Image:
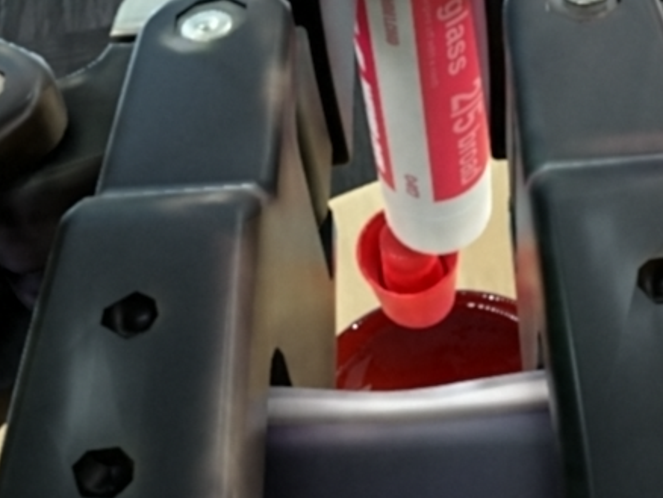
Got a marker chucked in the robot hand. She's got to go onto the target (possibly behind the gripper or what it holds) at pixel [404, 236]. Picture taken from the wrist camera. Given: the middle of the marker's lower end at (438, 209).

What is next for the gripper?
Swing the marker's back end 4° nearer to the camera, pivoting on its leading end. Shift the marker 0.0066 m to the left and 0.0026 m nearer to the camera. Then push it straight on.
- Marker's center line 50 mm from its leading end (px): (417, 18)
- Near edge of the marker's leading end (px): (447, 254)
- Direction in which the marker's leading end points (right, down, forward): [0.06, 0.65, 0.76]
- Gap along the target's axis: 0.0029 m
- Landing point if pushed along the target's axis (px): (439, 216)
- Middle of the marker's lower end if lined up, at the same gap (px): (402, 229)
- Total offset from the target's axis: 0.0071 m
